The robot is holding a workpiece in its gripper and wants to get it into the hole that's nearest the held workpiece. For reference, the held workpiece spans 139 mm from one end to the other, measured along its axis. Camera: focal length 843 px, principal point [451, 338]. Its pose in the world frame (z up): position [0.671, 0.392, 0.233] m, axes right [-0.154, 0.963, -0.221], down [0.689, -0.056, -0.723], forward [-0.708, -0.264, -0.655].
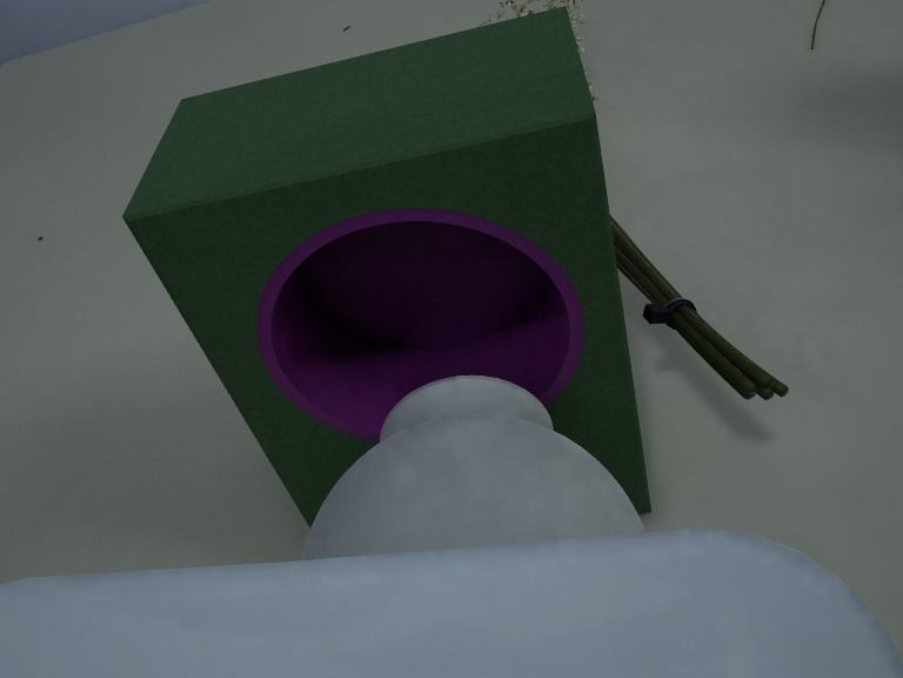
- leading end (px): [466, 442]
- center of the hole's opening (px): [421, 343]
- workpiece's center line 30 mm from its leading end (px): [472, 529]
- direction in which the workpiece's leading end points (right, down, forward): [-0.03, -0.59, 0.81]
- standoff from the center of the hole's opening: 15.1 mm
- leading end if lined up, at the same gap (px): [419, 384]
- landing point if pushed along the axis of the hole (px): [466, 400]
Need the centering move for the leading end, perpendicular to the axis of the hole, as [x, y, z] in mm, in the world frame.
[1.1, -6.8, 23.7]
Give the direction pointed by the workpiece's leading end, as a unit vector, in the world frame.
[-0.97, -0.20, -0.10]
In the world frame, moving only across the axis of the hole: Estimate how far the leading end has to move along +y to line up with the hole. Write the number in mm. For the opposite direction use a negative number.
-6.8
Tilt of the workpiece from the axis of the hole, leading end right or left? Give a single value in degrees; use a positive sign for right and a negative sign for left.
-1
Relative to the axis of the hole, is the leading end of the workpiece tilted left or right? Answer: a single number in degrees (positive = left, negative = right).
1
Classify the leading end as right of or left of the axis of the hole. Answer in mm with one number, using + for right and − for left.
12.1
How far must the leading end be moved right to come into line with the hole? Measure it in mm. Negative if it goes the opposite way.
-12.1
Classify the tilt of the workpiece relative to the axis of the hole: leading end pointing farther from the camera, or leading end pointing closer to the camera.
farther
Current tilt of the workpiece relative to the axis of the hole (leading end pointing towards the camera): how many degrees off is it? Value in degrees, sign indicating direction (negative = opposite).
-6
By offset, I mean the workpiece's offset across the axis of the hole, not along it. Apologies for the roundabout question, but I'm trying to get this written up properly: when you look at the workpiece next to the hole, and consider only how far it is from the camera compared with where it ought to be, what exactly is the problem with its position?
It's too far from the camera
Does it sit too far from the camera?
Yes.
